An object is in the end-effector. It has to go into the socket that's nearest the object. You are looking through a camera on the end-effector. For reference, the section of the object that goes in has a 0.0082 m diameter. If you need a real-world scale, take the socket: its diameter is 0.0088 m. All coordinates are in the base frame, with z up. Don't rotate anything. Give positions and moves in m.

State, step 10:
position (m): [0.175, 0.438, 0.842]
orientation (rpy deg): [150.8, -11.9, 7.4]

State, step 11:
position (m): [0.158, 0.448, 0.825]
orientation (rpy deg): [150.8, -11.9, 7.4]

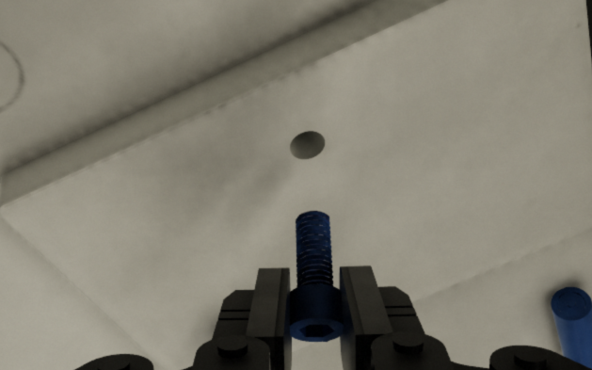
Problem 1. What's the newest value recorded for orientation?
[150.8, -11.9, 7.4]
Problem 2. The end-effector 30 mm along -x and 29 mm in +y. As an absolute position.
[0.128, 0.477, 0.825]
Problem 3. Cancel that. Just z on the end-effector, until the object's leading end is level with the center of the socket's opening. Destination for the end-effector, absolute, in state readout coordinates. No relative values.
[0.158, 0.448, 0.804]
